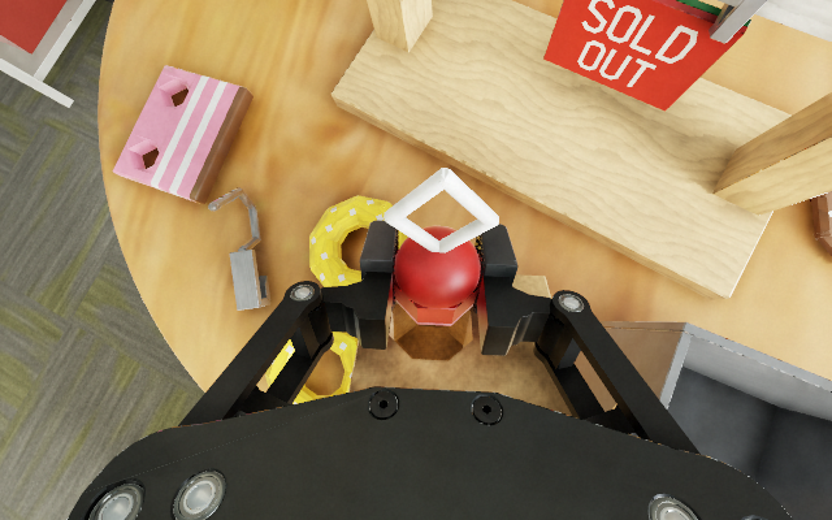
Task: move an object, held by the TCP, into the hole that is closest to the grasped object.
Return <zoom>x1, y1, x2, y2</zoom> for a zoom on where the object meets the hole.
<zoom>230, 40, 590, 400</zoom>
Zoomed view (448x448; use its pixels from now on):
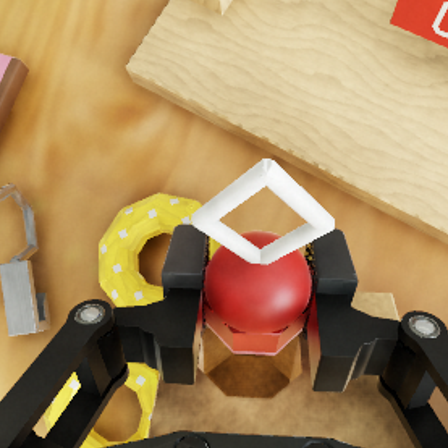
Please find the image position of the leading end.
[255, 309]
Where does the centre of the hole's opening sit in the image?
[250, 351]
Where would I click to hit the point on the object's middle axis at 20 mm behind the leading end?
[258, 267]
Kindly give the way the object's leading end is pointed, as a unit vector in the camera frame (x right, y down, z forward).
[0.02, 0.48, 0.88]
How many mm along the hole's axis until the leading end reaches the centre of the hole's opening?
5.2 mm
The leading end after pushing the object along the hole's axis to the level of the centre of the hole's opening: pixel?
[254, 322]
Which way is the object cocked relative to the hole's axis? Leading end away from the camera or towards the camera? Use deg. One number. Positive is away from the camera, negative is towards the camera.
16
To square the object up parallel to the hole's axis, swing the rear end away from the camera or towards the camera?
away
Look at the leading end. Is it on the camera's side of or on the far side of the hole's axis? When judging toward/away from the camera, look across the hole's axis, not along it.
far side
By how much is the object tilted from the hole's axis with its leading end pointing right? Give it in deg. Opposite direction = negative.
0
